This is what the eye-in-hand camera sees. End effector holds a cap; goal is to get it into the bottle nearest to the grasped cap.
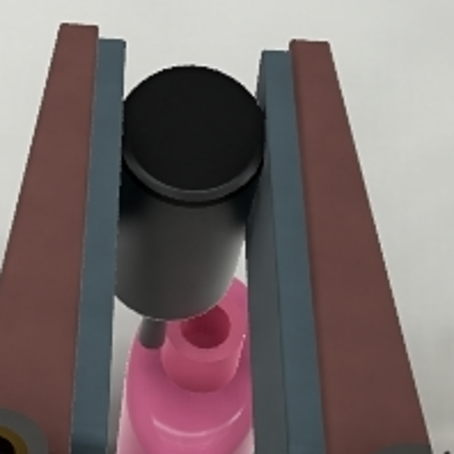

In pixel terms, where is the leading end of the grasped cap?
x=151, y=335
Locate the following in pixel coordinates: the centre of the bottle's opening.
x=205, y=325
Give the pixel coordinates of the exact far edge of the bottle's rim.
x=208, y=302
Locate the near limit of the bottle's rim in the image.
x=202, y=348
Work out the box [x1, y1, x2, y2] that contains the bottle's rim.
[179, 301, 230, 348]
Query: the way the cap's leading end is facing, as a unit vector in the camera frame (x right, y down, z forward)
[0.04, 0.43, 0.90]
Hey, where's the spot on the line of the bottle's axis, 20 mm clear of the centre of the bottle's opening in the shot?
x=215, y=260
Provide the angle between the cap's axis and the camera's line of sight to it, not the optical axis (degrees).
17°
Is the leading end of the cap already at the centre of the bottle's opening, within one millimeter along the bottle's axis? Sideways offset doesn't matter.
Yes
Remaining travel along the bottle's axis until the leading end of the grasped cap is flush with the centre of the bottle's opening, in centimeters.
0.10 cm
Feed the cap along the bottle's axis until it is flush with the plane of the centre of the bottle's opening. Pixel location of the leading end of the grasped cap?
x=151, y=338
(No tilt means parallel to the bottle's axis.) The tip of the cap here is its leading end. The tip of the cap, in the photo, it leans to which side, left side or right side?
left
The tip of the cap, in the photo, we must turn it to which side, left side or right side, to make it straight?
right
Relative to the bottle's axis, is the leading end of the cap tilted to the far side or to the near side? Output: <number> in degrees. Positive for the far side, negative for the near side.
7
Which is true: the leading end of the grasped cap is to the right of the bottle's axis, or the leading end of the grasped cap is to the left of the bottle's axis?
Left
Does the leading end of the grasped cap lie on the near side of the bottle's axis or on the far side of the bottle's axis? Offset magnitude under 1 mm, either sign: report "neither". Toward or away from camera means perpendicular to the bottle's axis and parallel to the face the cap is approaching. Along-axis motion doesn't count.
Near side
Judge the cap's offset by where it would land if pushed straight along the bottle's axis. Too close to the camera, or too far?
Too close.
